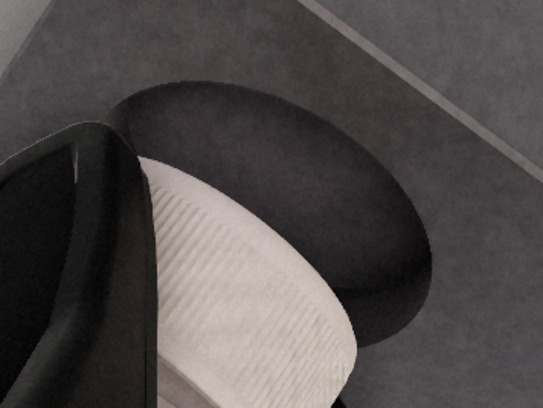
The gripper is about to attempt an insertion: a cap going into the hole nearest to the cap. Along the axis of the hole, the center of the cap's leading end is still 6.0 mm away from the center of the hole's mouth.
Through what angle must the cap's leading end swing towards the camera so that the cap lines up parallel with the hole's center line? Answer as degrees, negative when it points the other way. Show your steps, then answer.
If it were straight, the cap would be seen about 54° from end-on
It's seen about 71° from end-on
Its back end leans 71 - 54 = 17° away from the camera, so its leading end points towards the camera
Final answer: -17
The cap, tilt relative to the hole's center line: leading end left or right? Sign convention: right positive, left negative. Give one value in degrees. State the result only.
+8
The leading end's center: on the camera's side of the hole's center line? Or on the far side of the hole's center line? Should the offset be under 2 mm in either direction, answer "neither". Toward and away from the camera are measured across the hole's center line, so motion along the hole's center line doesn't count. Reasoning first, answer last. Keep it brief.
Leading end at [222, 259], hole at [253, 224]
Gap along the axis ≈ 6.0 mm
Pushed straight in, it lands at [247, 212]
Its miss has a component of 8.2 px towards the camera
Scale that way ≈ 6.85 px/mm
Offset = 8.2 / 6.85 = 1.2 mm
Final answer: neither
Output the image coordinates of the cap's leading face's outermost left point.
[90, 163]
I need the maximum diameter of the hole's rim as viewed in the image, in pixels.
369
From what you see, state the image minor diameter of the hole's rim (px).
230
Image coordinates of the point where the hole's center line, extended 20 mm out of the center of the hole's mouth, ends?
[162, 396]
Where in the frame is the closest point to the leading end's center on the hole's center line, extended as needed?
[228, 272]
